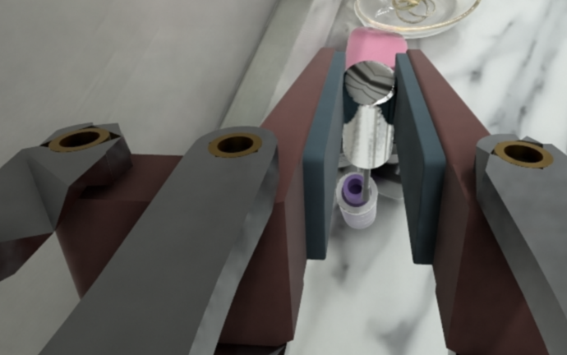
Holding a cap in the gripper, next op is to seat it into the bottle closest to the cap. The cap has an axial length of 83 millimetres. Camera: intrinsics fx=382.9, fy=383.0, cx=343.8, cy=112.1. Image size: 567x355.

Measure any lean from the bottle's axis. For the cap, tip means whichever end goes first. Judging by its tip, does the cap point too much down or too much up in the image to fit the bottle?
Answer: down
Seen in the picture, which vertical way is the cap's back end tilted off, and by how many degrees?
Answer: Up, 7.8°
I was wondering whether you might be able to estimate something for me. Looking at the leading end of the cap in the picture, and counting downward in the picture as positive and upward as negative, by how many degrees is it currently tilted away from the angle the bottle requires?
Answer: +7.8°
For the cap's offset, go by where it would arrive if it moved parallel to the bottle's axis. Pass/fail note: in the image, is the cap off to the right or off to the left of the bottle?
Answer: Off to the right
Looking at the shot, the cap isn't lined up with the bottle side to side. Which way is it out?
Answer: Right
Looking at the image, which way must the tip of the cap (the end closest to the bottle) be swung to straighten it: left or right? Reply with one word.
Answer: right
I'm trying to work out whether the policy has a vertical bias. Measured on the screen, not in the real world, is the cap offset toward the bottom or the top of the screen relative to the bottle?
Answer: Bottom
